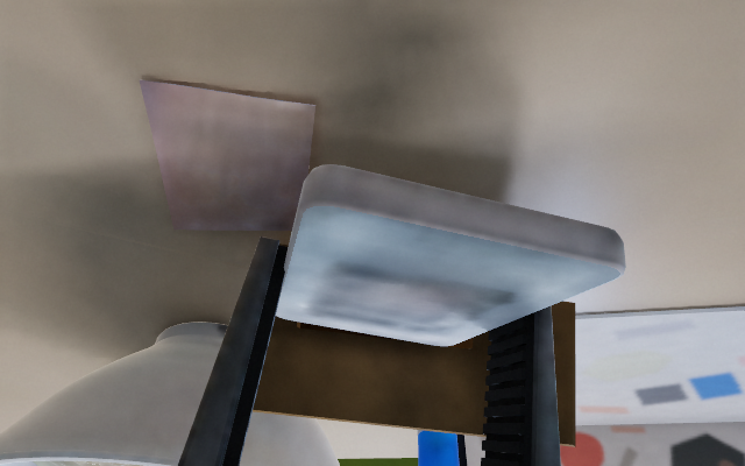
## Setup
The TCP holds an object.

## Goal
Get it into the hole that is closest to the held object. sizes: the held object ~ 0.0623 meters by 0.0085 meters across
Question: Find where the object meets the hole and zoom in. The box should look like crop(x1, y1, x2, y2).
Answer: crop(190, 86, 570, 466)
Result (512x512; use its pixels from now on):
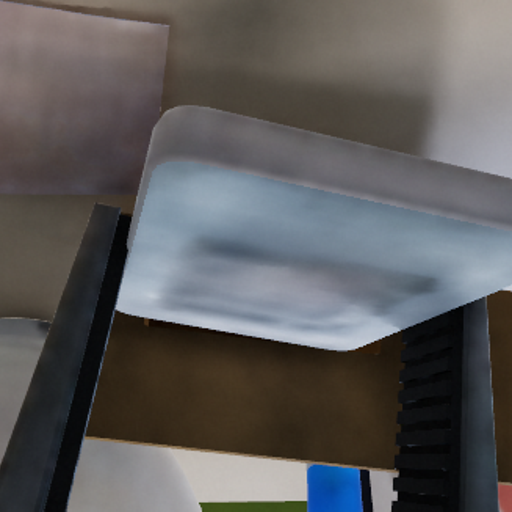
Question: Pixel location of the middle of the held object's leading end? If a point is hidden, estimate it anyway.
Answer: (234, 318)
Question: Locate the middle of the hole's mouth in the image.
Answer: (265, 322)
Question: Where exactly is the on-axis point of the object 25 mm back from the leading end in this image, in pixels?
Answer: (259, 295)
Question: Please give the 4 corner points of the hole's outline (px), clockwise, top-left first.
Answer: (148, 289), (382, 319), (380, 354), (143, 325)
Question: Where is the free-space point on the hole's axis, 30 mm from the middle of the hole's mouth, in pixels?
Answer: (284, 311)
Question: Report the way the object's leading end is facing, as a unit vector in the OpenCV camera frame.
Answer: [-0.24, 0.36, 0.90]
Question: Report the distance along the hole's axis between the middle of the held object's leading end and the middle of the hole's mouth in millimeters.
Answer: Can't tell exactly from nearly end-on: roughly 0 to 12 mm. A look from the side would settle it.
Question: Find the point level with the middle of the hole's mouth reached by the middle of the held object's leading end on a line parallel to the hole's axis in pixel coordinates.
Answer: (233, 319)
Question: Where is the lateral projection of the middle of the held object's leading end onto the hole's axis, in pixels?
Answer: (267, 321)
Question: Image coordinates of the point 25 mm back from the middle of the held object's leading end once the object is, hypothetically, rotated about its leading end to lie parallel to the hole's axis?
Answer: (245, 308)
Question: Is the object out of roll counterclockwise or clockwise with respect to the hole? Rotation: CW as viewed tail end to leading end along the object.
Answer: clockwise
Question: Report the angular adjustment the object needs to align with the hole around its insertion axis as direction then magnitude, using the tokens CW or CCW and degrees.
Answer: CCW 1.8
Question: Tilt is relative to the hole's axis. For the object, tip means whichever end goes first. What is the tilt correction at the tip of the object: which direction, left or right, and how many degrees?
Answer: Right, 7.3°
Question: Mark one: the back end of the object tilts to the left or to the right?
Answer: right
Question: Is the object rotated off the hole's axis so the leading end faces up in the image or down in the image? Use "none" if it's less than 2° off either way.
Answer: down
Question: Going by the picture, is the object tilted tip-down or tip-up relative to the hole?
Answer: tip-down
